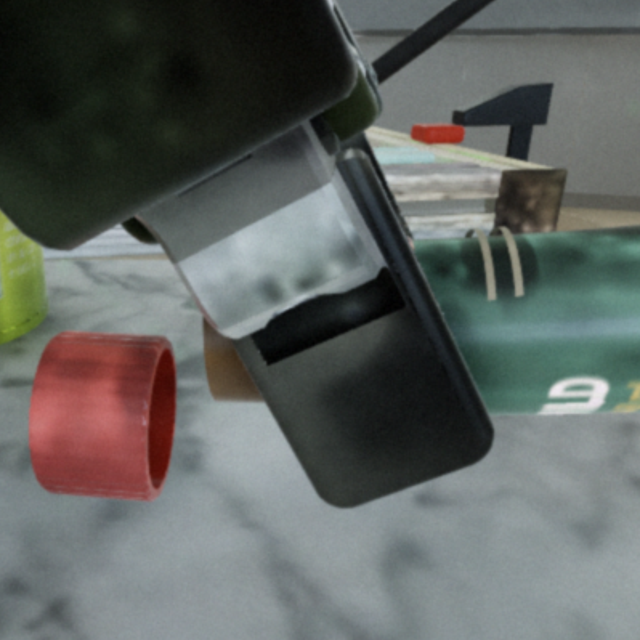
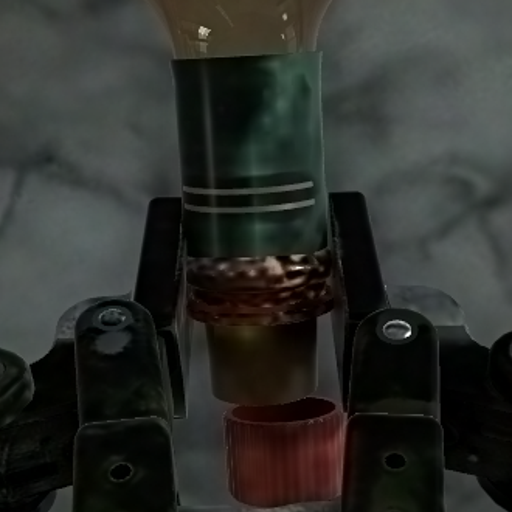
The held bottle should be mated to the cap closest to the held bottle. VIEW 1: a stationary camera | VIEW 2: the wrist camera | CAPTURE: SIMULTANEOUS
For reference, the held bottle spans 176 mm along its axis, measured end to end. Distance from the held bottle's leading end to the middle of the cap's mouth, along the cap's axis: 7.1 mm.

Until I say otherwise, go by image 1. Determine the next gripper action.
Swing the held bottle's back end 5° down in the image and 3° away from the camera, pivoting on its leading end. Shift the held bottle 12.3 mm down in the image and 1.9 mm away from the camera. Then push it straight in.
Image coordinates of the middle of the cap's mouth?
[162, 418]
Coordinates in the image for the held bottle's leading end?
[214, 334]
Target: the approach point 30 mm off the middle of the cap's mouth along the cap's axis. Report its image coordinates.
[376, 432]
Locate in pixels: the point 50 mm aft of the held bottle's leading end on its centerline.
[602, 318]
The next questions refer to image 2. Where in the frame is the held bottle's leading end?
[264, 389]
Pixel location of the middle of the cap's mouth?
[283, 409]
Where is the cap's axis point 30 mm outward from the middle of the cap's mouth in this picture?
[274, 254]
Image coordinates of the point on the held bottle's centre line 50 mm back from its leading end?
[248, 108]
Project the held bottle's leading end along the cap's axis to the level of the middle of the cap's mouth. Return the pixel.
[266, 427]
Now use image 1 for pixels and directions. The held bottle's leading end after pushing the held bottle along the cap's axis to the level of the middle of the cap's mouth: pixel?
[164, 331]
